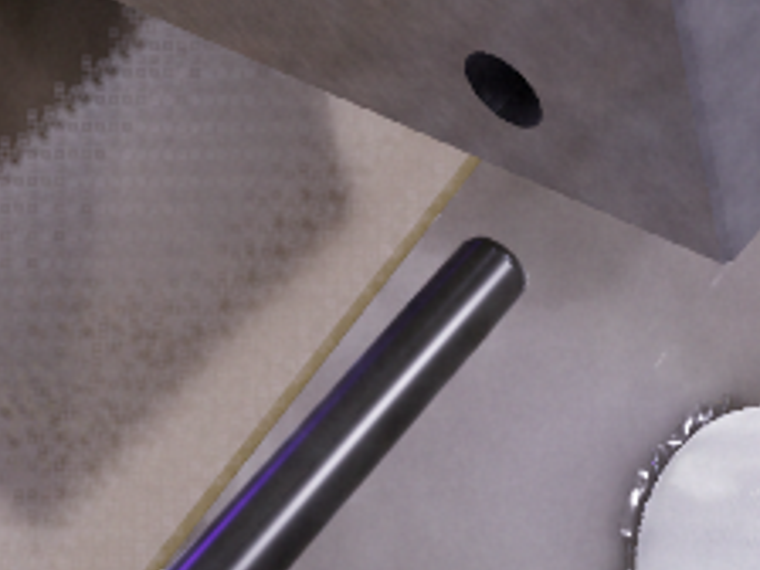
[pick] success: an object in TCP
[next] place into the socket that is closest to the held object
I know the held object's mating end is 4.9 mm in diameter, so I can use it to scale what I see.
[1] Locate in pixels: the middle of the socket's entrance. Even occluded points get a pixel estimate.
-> [502, 90]

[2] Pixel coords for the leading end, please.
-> [502, 257]

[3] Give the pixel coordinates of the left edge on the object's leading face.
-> [472, 230]

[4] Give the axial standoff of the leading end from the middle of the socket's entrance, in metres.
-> 0.0076 m

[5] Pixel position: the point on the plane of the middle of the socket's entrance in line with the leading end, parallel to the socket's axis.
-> [585, 167]

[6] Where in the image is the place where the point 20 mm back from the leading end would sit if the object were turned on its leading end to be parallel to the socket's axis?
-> [270, 509]

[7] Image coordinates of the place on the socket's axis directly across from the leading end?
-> [419, 178]

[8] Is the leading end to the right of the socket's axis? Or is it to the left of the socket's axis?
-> Right
